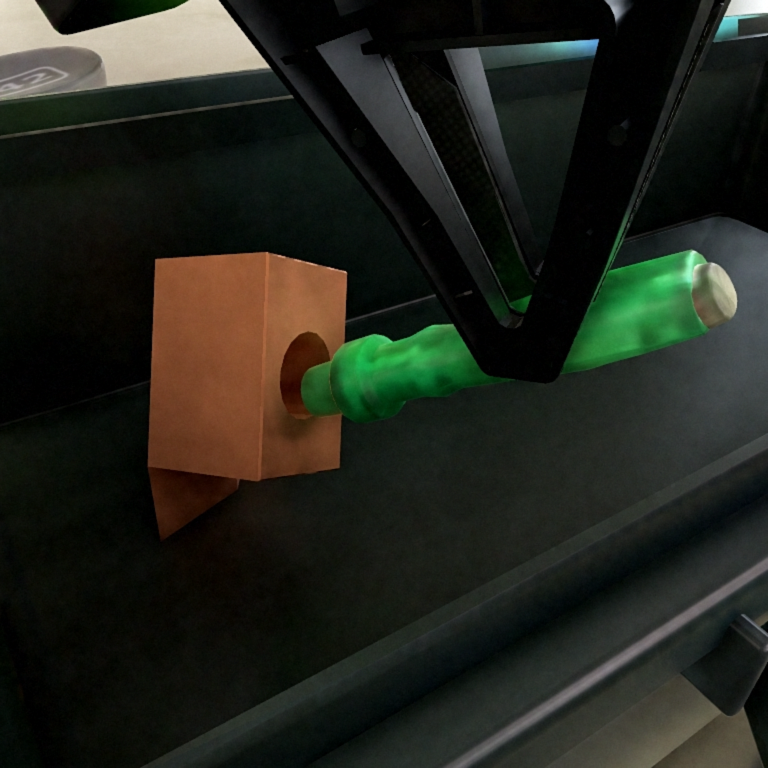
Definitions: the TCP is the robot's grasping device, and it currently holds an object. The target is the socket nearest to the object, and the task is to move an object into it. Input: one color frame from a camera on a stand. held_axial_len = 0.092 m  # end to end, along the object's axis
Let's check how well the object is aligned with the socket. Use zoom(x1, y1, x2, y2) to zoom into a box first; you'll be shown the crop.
zoom(210, 210, 560, 560)
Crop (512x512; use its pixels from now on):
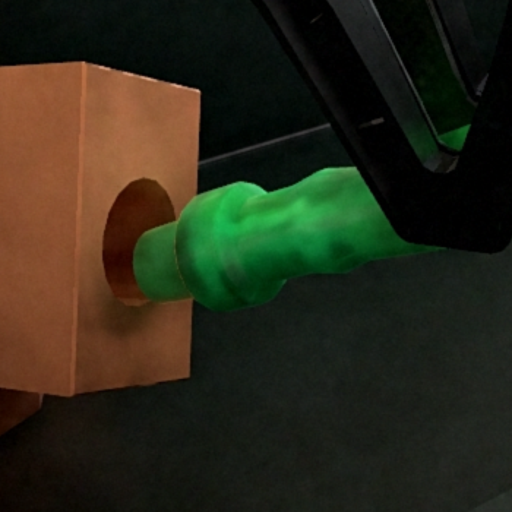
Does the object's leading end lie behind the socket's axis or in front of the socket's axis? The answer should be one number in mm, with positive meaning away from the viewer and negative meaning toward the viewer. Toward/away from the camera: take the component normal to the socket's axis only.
2
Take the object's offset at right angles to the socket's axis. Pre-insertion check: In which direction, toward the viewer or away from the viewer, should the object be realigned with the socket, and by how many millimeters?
Toward the viewer, 2 mm
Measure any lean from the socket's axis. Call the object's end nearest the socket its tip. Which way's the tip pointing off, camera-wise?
Away from the camera.
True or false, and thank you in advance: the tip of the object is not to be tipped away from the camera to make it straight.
True
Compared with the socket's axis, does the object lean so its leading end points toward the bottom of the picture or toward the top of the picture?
Down
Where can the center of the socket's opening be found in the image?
[141, 242]
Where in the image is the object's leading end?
[155, 267]
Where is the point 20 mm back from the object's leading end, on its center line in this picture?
[251, 240]
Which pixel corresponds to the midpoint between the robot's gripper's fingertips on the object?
[465, 192]
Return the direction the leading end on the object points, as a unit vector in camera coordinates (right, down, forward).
[-0.76, 0.20, 0.62]
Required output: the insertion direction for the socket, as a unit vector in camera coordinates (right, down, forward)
[-0.86, -0.04, 0.52]
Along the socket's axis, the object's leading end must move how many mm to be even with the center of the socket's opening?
1 mm
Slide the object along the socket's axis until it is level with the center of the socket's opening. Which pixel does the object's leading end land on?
[148, 266]
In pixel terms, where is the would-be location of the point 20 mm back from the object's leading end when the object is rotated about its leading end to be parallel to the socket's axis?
[264, 273]
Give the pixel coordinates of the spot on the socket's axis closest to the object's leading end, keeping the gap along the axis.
[148, 242]
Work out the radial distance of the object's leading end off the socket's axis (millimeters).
4
